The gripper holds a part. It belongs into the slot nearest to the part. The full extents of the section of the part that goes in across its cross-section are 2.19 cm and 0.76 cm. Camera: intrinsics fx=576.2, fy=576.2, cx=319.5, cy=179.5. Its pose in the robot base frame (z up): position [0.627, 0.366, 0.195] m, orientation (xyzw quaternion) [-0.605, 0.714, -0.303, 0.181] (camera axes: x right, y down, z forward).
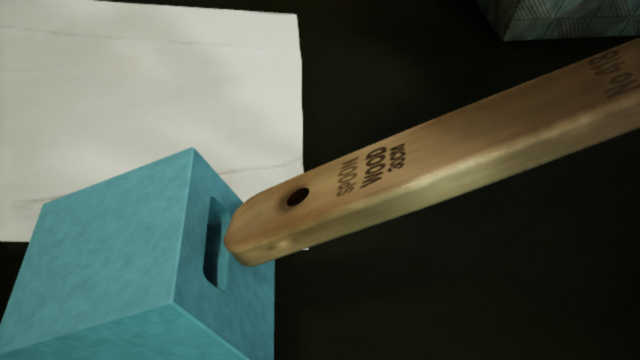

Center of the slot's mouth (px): (218, 242)
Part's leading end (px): (233, 237)
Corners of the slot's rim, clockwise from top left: (210, 193), (231, 215), (225, 296), (201, 275)
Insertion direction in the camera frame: [-0.91, 0.31, 0.28]
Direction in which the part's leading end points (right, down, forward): [-0.85, 0.35, 0.40]
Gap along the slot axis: 4.2 mm
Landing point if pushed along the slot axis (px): (218, 242)
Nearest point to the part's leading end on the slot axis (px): (232, 238)
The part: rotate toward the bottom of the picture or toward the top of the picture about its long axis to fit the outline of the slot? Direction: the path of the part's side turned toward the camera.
Down
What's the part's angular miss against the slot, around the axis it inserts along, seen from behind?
15 degrees clockwise
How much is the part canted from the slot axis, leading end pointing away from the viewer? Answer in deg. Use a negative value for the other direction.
8
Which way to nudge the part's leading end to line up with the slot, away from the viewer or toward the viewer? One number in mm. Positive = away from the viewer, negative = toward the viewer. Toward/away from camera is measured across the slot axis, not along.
-0.5
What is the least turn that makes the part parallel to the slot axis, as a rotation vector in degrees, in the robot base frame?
[8, 0, 2]
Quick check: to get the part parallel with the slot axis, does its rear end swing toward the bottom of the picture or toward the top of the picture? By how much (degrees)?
3° down
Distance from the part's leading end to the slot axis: 0.5 mm
